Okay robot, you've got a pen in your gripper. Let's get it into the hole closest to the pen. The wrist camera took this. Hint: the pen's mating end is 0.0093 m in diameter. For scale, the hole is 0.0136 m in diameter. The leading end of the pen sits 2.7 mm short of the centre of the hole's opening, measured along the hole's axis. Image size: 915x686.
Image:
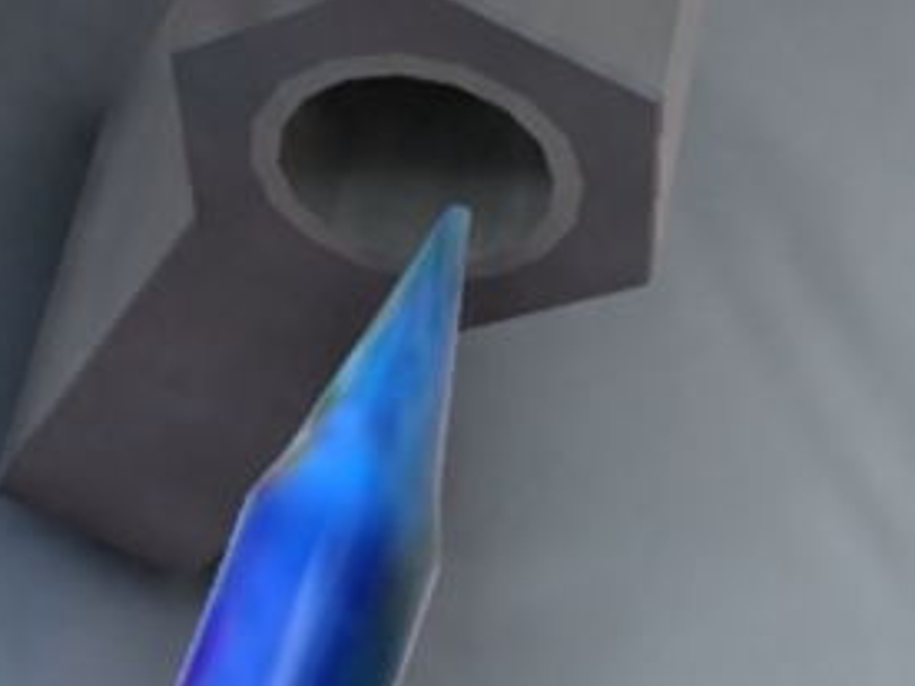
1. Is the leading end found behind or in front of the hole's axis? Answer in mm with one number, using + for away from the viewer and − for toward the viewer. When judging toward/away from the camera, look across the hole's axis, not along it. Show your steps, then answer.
Leading end at [458, 211], hole at [415, 172]
Gap along the axis ≈ 2.7 mm
Pushed straight in, it lands at [468, 168]
Its miss has a component of 15.1 px toward the viewer
Scale that way ≈ 13.24 px/mm
Offset = 15.1 / 13.24 = 1.1 mm
Answer: -1.1
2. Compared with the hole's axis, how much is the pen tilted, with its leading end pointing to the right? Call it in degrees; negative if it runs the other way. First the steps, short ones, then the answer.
Leading end at [458, 211]
20 mm back along its center line: [332, 571]
If it were straight, that would be at [381, 552]
The difference has a component of 43.9 px to the left
At about 21.9 px/mm, that's 43.9 / 21.9 = 2.0 mm
Its rear end leans asin(2.0 / 20) = 6° that way, so its leading end points to the right
Answer: 6
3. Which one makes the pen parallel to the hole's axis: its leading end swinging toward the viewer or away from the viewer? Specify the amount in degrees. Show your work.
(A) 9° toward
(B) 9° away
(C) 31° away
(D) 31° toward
Leading end at [458, 211]
20 mm back along its center line: [332, 571]
If it were straight, that would be at [381, 552]
The difference has a component of 35.4 px away from the viewer
At about 11.63 px/mm, that's 35.4 / 11.63 = 3.0 mm
Its rear end leans asin(3.0 / 20) = 9° that way, so its leading end points toward the viewer
Answer: B
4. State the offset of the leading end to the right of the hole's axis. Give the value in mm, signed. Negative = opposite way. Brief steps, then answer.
Leading end at [458, 211], hole at [415, 172]
Gap along the axis ≈ 2.7 mm
Pushed straight in, it lands at [468, 168]
Its miss has a component of 51.3 px to the right
Scale that way ≈ 20.39 px/mm
Offset = 51.3 / 20.39 = 2.5 mm
Answer: 2.5
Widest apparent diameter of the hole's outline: 278 px
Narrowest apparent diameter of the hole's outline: 180 px
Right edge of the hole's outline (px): [552, 203]
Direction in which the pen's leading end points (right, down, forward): [0.32, -0.89, 0.34]
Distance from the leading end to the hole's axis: 2.8 mm
